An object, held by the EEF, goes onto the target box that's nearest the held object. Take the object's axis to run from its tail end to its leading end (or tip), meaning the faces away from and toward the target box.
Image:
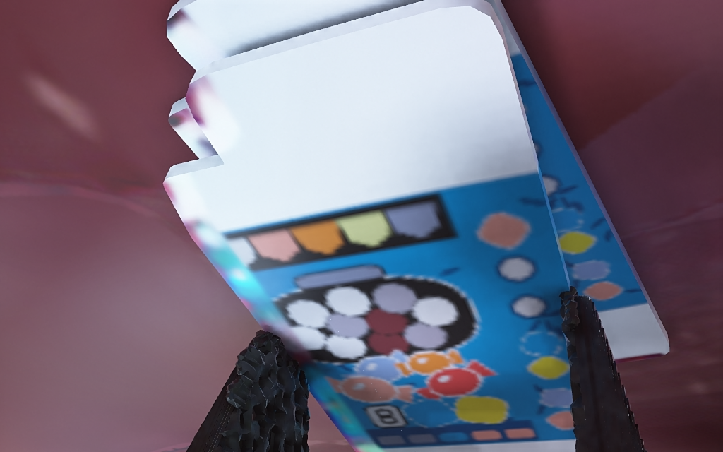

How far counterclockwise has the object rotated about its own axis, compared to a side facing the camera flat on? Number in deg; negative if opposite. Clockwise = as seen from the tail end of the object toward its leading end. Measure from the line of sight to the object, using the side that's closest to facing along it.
20
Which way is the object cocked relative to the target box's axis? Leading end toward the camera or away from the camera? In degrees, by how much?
away, 8°
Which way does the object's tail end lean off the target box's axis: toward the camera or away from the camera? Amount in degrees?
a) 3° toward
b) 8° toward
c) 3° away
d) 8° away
b
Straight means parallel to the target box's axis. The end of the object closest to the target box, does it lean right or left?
It leans right.
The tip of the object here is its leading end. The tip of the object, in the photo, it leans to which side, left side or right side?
right
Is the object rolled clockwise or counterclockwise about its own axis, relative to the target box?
clockwise
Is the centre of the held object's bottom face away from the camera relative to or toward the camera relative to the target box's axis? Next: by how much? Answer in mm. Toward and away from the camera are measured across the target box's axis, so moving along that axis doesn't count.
away, 8.3 mm
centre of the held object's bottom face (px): [423, 333]
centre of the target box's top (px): [447, 239]
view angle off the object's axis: 55°
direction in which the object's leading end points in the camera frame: [0.13, -0.72, 0.68]
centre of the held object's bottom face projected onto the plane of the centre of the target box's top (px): [425, 261]
